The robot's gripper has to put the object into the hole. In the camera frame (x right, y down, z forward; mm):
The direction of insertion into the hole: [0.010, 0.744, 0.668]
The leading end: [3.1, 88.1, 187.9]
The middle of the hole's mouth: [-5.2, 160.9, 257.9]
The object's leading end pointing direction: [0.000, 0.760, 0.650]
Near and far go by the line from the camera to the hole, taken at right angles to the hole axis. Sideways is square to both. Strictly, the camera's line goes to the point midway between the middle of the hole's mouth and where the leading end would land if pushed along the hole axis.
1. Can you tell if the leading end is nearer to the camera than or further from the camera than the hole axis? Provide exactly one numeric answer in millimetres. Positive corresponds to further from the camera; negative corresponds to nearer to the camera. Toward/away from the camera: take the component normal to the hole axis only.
-3.9

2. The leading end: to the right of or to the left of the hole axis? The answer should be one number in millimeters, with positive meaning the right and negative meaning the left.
9.3

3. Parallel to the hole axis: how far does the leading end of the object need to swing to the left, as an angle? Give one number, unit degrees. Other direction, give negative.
-1

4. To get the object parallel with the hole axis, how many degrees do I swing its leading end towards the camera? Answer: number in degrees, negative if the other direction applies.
-1
